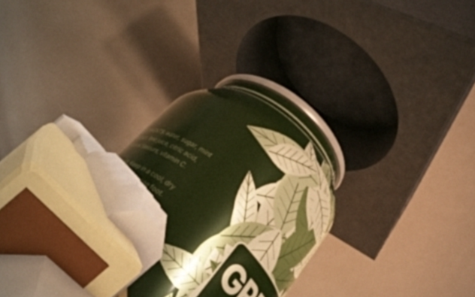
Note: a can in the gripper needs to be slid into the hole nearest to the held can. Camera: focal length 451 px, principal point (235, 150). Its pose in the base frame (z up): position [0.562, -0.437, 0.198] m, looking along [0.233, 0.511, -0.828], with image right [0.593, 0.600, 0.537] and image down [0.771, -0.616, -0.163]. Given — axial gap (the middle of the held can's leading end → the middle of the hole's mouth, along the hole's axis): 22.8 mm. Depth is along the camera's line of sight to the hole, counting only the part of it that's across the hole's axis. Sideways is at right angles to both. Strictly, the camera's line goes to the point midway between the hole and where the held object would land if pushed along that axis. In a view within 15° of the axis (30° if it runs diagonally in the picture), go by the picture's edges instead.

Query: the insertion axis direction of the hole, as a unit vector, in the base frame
[0.00, 1.00, 0.00]
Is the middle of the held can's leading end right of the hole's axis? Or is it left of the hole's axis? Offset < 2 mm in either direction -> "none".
none
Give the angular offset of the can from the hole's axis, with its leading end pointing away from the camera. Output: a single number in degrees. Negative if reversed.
-4.8
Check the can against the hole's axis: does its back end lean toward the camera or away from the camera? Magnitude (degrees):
away, 4.8 degrees
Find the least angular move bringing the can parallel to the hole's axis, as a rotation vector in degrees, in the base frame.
[-4, 0, -3]
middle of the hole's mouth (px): (309, 100)
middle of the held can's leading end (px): (275, 136)
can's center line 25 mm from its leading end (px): (232, 186)
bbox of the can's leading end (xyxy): [215, 72, 345, 192]
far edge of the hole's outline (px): (273, 139)
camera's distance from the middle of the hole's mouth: 17.4 cm
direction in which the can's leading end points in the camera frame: [0.60, -0.67, 0.44]
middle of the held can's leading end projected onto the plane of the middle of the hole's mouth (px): (309, 100)
